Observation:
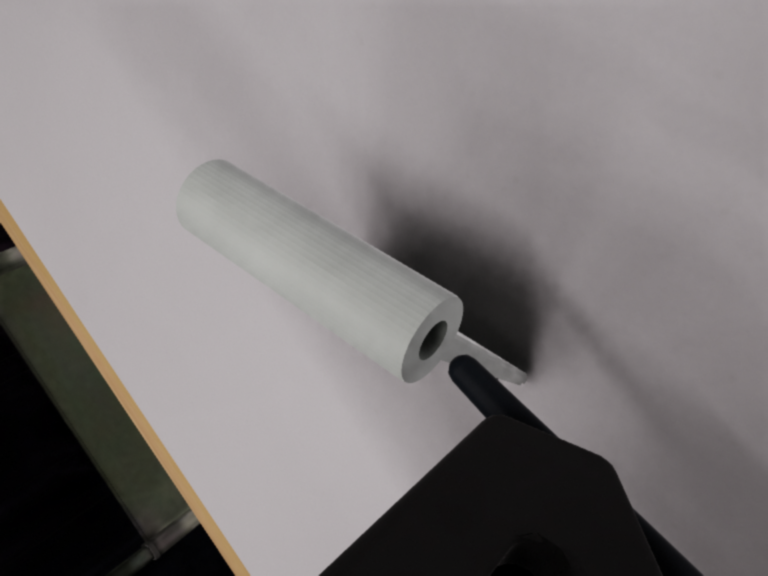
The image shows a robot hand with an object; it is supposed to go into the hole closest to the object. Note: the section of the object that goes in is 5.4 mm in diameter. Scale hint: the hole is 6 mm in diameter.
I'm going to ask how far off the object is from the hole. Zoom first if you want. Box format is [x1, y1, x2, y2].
[380, 290, 520, 430]
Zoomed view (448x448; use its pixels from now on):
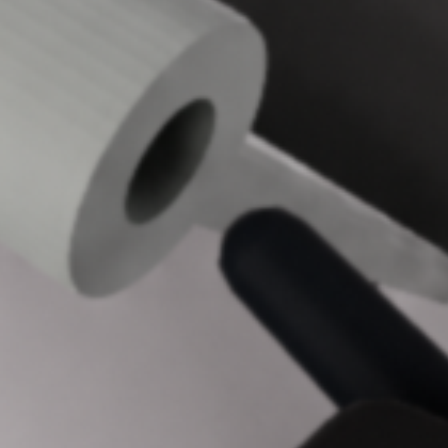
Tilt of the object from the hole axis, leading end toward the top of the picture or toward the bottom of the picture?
Up
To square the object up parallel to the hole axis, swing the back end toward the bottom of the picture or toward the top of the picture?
Up
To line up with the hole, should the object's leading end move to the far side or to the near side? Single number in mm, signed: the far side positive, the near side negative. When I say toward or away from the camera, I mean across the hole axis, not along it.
0.3
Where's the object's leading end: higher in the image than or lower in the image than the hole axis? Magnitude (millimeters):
Lower, 0.7 mm
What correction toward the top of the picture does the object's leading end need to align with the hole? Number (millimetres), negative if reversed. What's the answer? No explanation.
0.7
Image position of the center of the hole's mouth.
(171, 162)
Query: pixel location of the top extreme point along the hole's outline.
(210, 100)
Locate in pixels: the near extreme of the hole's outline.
(147, 146)
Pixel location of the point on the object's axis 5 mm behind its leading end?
(322, 310)
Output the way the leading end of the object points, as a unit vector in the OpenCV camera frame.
[-0.60, -0.61, 0.52]
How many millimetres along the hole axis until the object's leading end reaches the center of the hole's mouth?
4.0 mm
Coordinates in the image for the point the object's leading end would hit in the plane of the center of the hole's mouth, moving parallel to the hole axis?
(159, 174)
